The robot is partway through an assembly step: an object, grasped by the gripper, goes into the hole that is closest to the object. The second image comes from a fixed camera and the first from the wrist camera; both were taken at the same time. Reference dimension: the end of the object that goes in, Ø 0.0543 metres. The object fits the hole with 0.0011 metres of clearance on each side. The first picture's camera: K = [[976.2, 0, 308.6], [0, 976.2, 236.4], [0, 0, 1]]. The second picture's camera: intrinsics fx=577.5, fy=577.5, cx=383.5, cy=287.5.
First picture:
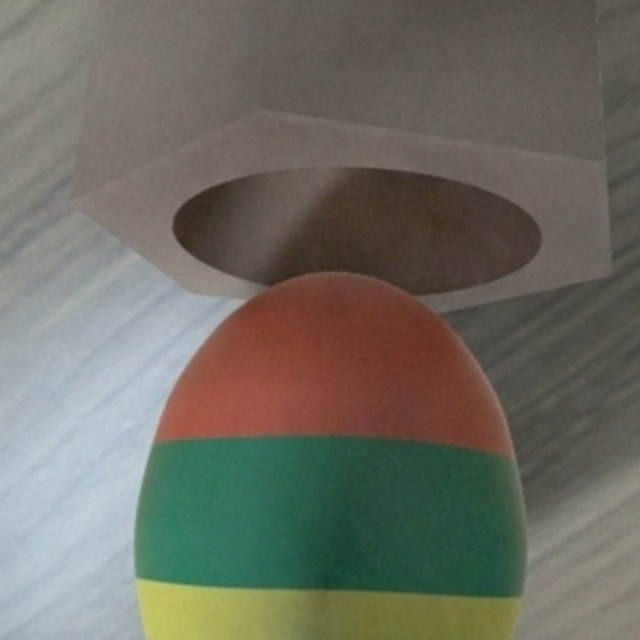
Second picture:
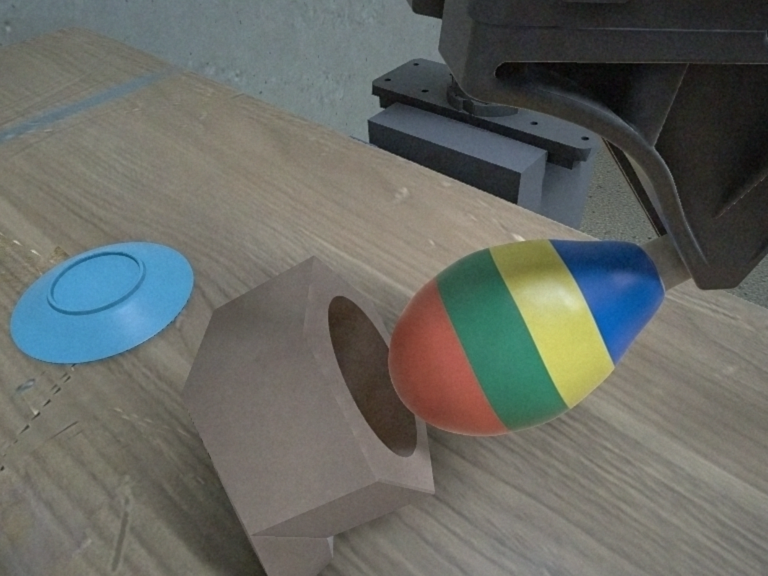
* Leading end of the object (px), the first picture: (338, 278)
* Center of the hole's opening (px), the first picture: (355, 243)
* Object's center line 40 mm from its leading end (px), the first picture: (330, 536)
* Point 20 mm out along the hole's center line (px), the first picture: (349, 370)
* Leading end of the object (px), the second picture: (396, 387)
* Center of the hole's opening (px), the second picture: (375, 373)
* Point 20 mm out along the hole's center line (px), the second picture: (429, 347)
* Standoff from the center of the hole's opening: 0.0030 m
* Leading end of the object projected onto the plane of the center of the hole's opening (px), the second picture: (388, 391)
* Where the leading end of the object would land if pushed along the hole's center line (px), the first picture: (339, 261)
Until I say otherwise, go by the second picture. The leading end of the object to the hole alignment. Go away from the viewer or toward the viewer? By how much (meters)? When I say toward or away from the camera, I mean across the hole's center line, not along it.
Toward, 0.0051 m
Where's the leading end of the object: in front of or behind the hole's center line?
Behind
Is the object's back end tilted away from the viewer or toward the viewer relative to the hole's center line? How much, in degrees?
Away, 1°
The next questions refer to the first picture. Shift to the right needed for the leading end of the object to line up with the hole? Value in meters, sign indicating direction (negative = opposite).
0.0024
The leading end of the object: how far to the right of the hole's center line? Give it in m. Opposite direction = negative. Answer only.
-0.0024
